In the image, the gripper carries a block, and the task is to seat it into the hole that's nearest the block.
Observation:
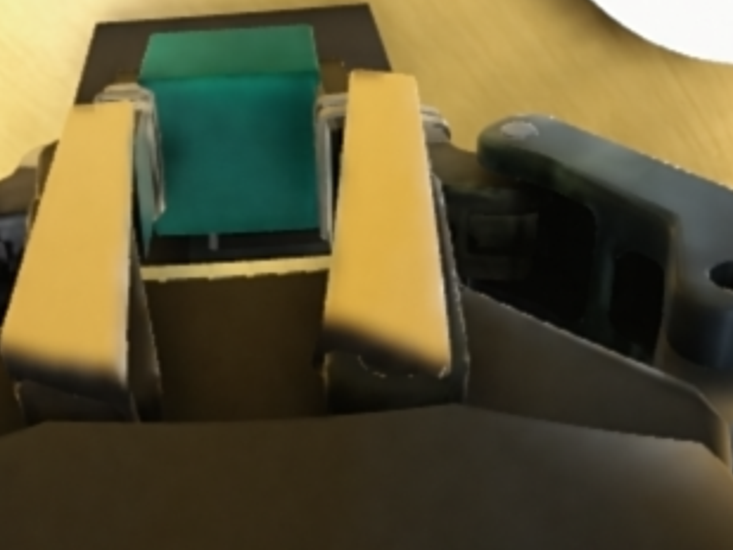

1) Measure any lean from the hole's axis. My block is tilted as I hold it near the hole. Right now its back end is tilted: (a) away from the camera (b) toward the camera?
a
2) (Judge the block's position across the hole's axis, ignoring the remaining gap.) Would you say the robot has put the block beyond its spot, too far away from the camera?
No
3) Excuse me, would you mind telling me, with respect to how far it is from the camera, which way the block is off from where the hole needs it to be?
Too near the camera
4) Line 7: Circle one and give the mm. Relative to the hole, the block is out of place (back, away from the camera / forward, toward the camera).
Forward, toward the camera, 2.0 mm
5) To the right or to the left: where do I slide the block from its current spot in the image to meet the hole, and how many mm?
To the right, 10.1 mm
